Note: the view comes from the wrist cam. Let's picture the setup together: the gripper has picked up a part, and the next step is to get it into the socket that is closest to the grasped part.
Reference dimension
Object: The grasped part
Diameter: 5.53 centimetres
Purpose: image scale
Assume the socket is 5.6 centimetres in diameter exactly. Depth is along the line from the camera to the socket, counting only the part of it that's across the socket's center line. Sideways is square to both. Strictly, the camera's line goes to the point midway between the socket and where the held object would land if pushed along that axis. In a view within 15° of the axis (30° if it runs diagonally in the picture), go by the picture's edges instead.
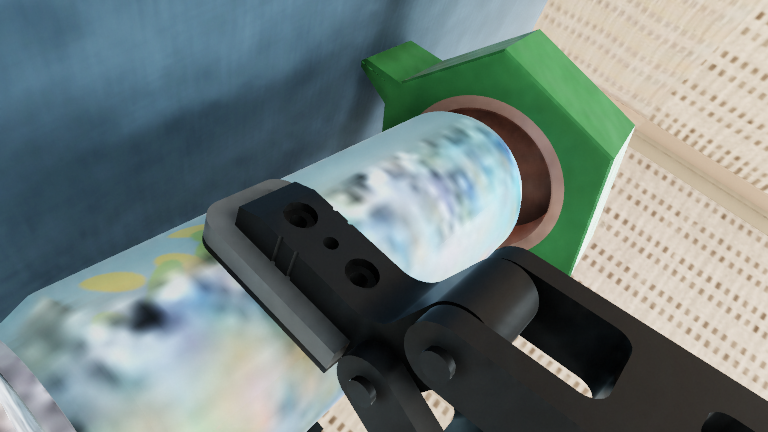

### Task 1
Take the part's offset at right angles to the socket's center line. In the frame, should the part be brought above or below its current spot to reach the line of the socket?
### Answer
Below
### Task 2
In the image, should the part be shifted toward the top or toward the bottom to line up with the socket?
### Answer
Toward the bottom
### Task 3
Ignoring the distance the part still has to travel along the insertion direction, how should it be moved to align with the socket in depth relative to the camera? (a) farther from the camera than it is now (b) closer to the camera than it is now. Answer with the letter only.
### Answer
b
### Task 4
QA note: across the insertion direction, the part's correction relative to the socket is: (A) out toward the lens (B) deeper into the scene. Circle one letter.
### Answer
A
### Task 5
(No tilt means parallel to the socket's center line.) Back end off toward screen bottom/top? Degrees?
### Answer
Toward screen top, 5°
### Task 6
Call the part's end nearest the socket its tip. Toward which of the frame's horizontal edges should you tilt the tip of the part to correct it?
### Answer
Toward the top edge
